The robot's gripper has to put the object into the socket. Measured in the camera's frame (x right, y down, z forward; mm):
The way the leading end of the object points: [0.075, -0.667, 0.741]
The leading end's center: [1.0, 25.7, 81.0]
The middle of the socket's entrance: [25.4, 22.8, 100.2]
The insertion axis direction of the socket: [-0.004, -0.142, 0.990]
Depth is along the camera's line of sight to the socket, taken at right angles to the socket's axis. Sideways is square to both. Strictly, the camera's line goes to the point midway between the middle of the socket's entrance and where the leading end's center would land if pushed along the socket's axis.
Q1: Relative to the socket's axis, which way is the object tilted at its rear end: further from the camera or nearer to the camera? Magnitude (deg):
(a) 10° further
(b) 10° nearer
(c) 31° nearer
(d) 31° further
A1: d
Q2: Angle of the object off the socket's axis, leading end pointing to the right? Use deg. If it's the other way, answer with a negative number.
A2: 15
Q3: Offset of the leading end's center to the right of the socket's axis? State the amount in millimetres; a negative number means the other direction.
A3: -23
